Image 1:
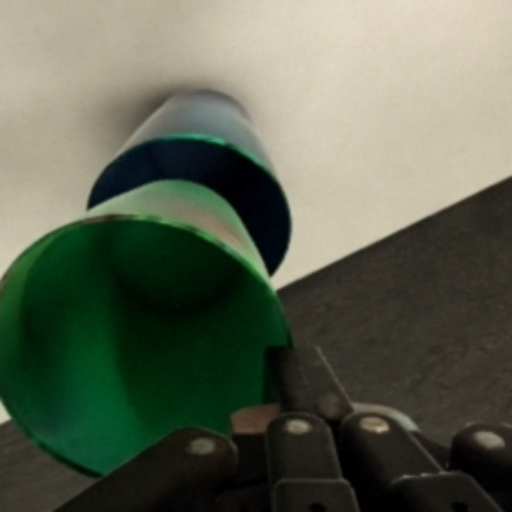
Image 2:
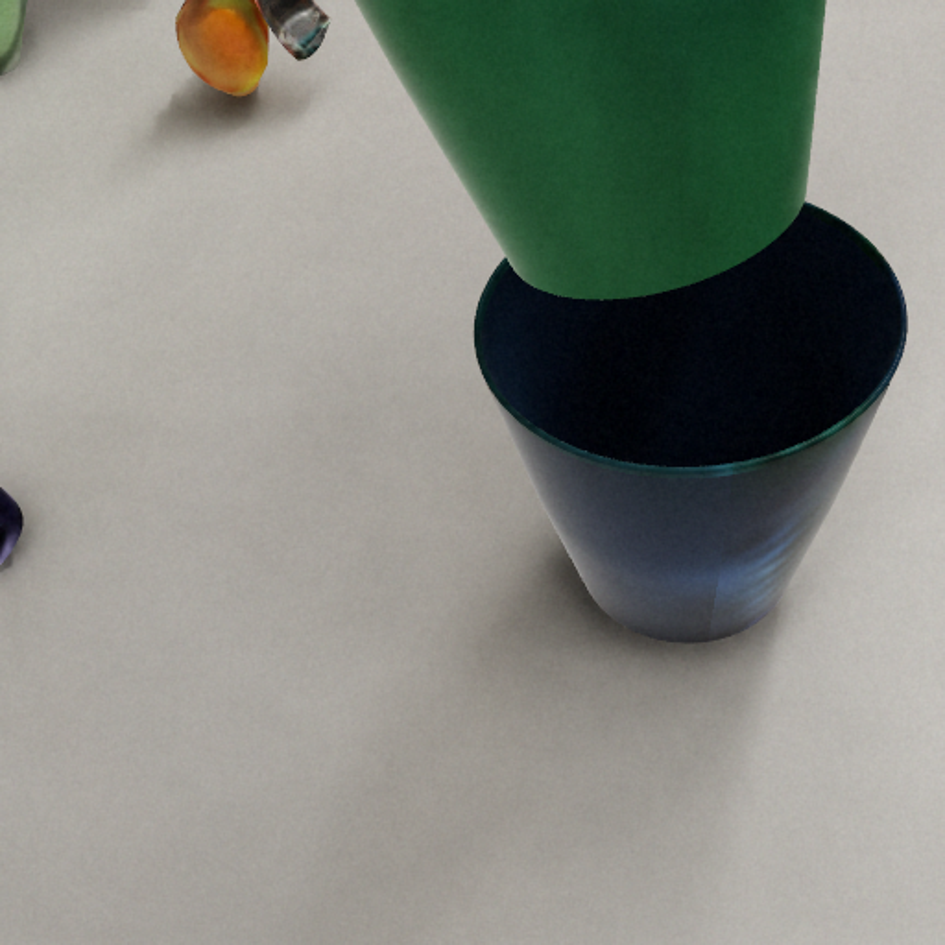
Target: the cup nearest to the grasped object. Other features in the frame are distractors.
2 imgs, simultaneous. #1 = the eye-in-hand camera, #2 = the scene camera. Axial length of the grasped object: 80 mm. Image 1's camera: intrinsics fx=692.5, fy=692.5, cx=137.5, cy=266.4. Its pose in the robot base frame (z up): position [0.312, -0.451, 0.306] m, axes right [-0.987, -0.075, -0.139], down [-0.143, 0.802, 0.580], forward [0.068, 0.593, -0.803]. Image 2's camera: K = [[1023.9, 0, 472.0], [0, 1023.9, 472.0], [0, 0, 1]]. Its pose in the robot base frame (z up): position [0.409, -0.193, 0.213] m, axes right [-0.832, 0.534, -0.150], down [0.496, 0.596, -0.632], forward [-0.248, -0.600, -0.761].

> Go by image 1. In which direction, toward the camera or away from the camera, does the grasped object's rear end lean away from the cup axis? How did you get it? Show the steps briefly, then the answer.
If it were straight, the grasped object would be seen about 35° from end-on
It's seen about 22° from end-on
Its rear end leans 35 - 22 = 13° toward the camera, so its leading end points away from the camera
Answer: toward
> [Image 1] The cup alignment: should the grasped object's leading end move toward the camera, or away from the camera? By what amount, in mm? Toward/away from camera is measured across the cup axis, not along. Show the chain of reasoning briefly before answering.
Image 1: leading end at [174, 250], cup at [186, 230]
Image 2: leading end at [651, 213], cup at [682, 308]
Let g be the gap along the axis, d the offset away from image 1's camera, and s the offset to the right in image 1
s ≈ -3.4 mm
In image 1 it looks 7.6 mm out along the axis: 0.54 g + 0.84 d + 0.01 s = 7.6
In image 2 it looks 16.5 mm out along the axis: 0.74 g - 0.52 d + 0.42 s = 16.5
Solving: g = 21.1 mm, d = -4.5 mm
Answer: away, 4.5 mm
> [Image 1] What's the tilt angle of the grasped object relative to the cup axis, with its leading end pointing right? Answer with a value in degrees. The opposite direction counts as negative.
3
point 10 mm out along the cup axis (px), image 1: [184, 244]
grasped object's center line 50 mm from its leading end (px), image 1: [154, 312]
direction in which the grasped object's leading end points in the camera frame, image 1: [0.16, -0.38, 0.91]
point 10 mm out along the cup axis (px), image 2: [682, 266]
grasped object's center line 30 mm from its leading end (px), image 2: [614, 43]
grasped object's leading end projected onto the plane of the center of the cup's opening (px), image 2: [653, 304]
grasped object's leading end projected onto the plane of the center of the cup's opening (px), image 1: [179, 219]
